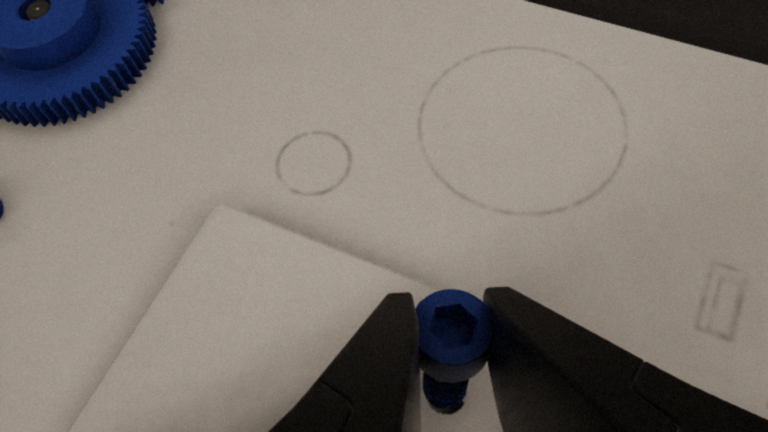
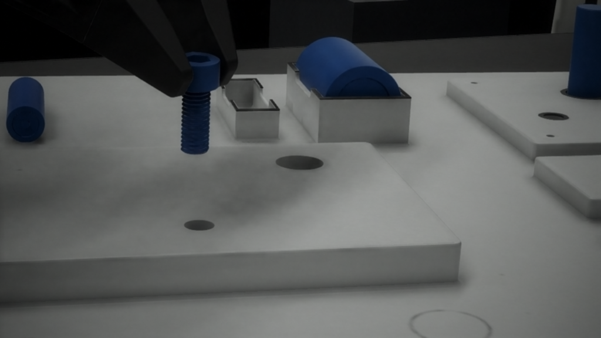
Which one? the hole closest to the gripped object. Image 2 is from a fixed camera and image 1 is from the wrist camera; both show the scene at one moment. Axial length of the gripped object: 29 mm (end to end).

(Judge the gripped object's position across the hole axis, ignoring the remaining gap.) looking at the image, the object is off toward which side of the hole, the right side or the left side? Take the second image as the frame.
the left side

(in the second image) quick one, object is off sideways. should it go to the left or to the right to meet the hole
to the right

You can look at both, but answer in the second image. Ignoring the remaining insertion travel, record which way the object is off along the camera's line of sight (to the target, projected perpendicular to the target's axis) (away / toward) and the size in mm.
Away, 4 mm

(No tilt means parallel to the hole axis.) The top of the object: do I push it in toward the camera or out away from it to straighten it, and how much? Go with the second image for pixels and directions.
Out away from the camera, 6 degrees
